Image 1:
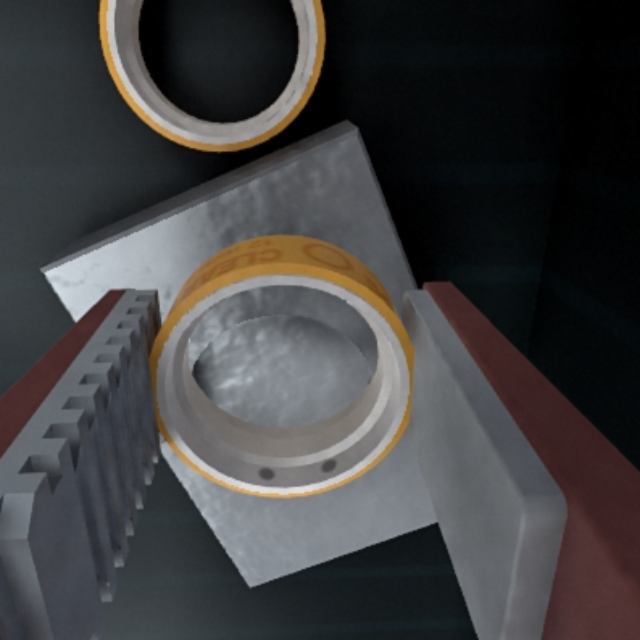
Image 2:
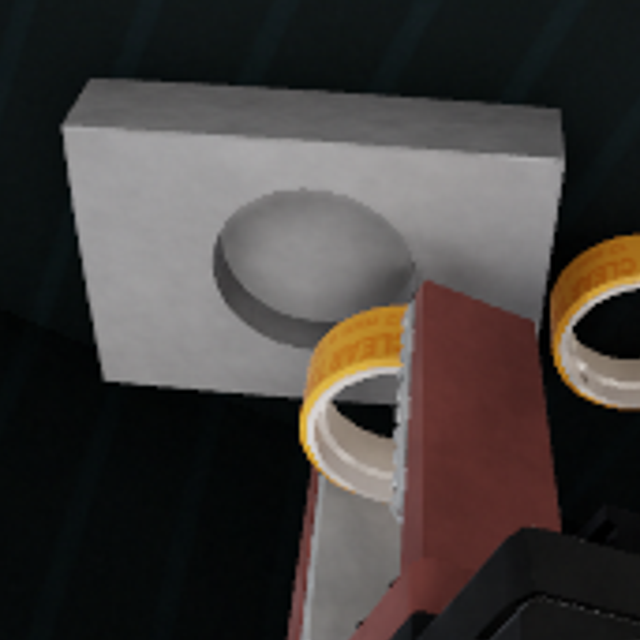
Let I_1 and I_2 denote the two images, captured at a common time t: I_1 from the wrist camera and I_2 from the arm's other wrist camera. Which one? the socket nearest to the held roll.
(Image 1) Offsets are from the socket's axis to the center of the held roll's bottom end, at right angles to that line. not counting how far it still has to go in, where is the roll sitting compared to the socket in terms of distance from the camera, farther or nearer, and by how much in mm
nearer, 20.1 mm
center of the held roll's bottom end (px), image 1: (284, 345)
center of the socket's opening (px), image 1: (281, 400)
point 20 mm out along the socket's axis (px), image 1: (282, 471)
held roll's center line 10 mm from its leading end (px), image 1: (283, 379)
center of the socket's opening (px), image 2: (312, 274)
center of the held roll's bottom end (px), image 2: (410, 381)
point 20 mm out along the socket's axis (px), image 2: (297, 352)
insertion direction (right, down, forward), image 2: [-0.03, -0.59, 0.81]
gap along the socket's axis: 16.0 mm
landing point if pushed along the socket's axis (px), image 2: (415, 318)
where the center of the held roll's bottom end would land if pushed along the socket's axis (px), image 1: (283, 303)
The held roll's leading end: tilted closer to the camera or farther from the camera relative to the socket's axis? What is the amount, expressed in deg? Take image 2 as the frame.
0°
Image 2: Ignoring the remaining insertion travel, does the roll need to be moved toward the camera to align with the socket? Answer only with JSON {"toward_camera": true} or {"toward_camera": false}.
{"toward_camera": true}
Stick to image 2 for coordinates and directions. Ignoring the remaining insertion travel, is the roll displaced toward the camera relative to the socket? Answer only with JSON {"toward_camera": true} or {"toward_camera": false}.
{"toward_camera": false}
